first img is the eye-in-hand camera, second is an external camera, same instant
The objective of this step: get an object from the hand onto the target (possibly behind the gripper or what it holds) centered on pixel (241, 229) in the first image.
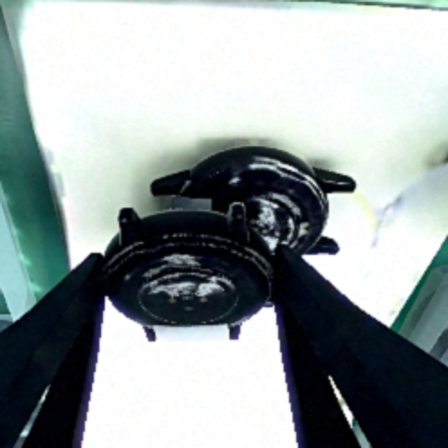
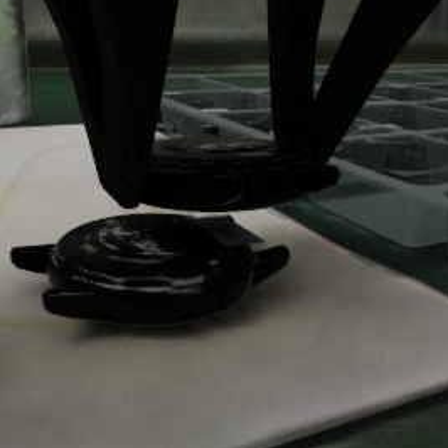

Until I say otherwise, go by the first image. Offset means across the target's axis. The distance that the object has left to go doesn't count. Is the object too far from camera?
Yes
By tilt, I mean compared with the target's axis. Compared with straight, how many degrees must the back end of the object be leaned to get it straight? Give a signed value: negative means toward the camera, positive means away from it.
-5°
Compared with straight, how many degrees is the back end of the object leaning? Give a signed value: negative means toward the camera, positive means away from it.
+5°
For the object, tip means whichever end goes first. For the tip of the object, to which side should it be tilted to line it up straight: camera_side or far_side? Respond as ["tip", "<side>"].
["tip", "far_side"]
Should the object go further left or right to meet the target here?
right
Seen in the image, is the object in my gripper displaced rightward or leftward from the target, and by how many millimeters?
Leftward, 15 mm
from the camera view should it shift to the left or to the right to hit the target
to the right
